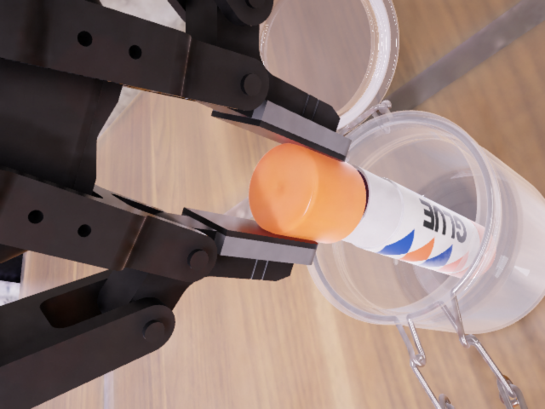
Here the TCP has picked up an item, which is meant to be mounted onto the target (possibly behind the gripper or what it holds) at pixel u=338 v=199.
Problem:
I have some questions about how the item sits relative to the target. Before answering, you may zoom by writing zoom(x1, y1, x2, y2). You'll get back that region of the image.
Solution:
zoom(270, 140, 440, 310)
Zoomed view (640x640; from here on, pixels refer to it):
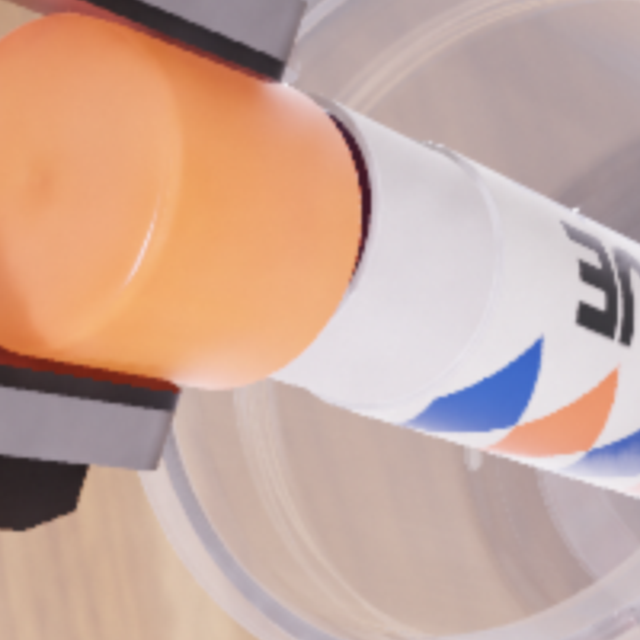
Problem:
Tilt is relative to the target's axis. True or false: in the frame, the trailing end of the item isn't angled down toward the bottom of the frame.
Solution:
False
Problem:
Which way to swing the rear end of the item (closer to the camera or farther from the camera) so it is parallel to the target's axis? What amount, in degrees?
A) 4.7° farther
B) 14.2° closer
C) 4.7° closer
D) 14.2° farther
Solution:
A
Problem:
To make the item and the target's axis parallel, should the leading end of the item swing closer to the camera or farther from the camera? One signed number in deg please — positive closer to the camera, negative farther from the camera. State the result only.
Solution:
4.7
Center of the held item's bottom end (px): [226, 232]
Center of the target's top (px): [259, 225]
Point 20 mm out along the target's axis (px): [105, 164]
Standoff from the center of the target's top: 3.9 mm
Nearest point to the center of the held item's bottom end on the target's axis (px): [231, 214]
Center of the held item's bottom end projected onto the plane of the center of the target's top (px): [254, 242]
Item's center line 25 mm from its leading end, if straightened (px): [21, 153]
